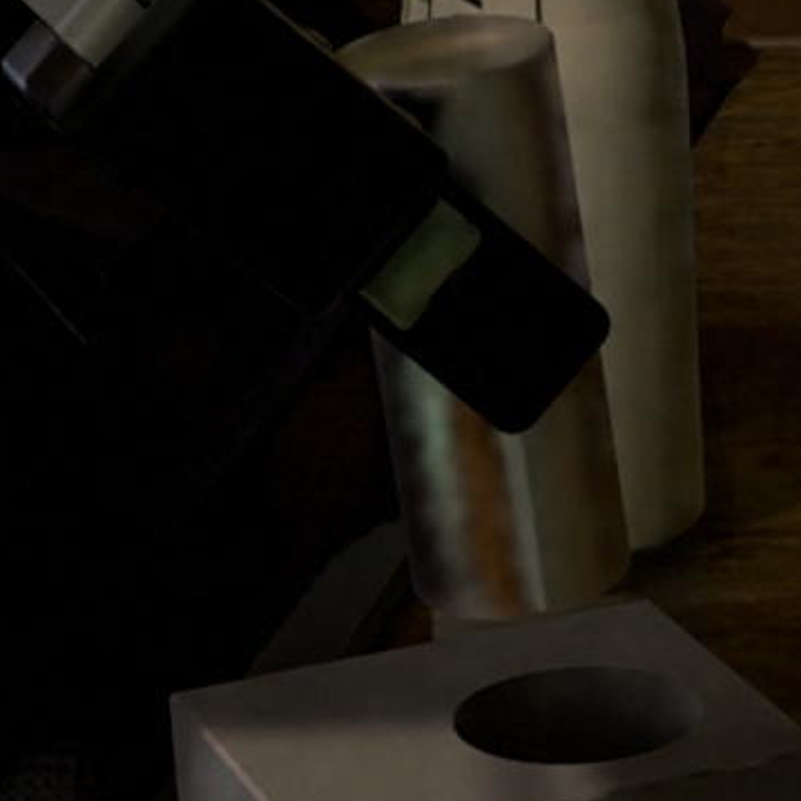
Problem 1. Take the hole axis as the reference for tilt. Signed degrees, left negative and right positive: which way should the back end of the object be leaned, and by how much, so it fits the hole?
+4°

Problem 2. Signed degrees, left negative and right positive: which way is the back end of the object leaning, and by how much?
-4°

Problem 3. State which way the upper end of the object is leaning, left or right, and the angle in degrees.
Left, 4 degrees

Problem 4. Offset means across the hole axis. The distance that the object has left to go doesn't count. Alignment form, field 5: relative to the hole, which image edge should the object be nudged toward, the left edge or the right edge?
Right edge

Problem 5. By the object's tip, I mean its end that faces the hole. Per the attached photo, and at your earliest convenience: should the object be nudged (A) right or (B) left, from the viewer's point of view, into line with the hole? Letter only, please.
A

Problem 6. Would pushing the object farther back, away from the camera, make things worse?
Yes

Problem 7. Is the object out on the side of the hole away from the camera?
Yes

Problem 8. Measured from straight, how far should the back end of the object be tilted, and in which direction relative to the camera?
2°, away from the camera

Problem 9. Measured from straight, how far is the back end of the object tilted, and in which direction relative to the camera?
2°, toward the camera

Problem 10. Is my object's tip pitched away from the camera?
Yes.
